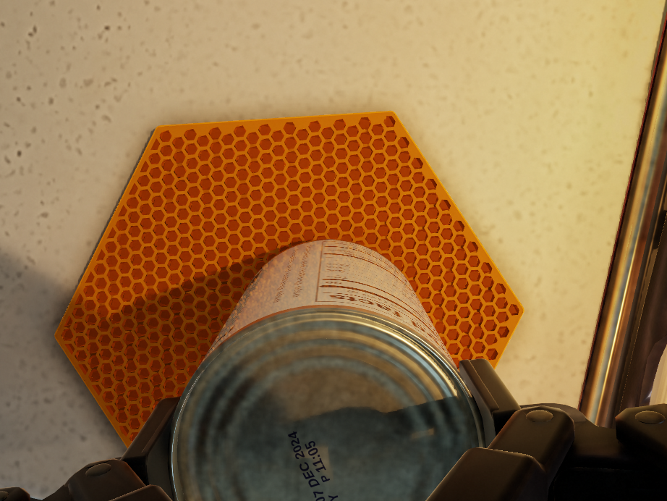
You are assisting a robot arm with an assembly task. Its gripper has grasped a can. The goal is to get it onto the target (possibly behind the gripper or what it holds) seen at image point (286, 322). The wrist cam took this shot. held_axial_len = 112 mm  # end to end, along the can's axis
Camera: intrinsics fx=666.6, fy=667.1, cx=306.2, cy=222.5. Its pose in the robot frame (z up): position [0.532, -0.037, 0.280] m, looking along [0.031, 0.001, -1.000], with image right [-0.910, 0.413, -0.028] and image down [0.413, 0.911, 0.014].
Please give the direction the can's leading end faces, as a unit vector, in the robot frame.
[-0.05, -0.08, -1.00]
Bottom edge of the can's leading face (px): (329, 420)
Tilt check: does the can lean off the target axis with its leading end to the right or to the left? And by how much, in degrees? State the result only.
1° right
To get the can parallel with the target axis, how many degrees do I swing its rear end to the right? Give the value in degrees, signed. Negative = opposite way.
1
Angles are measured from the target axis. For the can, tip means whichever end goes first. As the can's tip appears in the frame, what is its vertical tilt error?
Tip tilted up
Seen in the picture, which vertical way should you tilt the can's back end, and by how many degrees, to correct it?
Up, 6°
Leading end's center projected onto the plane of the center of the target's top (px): (329, 327)
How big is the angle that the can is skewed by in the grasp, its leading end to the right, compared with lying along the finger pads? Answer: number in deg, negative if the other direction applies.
0
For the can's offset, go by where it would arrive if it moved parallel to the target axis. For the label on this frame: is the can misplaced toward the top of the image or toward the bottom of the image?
Bottom
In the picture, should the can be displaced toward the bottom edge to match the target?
No
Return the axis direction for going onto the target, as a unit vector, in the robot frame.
[0.00, 0.00, -1.00]
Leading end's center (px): (329, 331)
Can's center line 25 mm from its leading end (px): (329, 350)
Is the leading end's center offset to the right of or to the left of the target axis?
Right
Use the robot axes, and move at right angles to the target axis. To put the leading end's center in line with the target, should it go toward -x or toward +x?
+x
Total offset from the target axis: 17.5 mm
